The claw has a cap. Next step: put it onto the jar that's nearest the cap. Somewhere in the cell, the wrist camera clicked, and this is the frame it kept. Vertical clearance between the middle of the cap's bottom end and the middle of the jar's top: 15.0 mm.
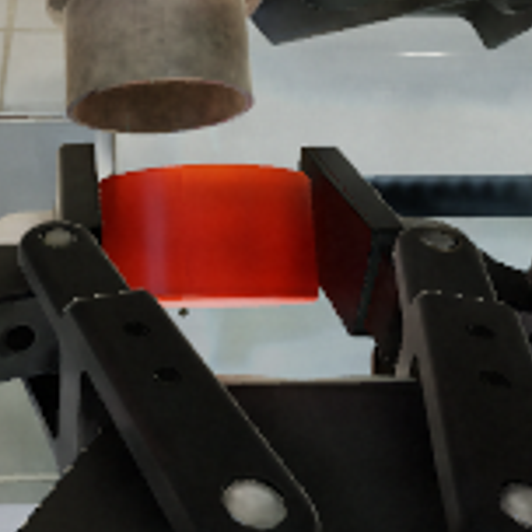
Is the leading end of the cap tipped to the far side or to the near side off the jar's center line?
near side
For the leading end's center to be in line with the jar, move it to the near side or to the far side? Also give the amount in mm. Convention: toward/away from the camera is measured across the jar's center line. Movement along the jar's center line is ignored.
Unclear from this view: somewhere between 12.0 mm to the near side and 1.0 mm to the near side. I'd look again from closer, or from another side.
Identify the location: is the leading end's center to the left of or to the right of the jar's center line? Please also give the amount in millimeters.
6.9 mm right
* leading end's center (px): x=198, y=184
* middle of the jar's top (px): x=158, y=109
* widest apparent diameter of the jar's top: 188 px
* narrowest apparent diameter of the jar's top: 56 px
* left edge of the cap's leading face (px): x=92, y=188
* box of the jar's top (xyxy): [66, 78, 253, 134]
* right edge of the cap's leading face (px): x=308, y=180
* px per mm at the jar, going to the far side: 1.5
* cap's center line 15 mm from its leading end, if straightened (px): x=203, y=259
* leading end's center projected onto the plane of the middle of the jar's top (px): x=193, y=113
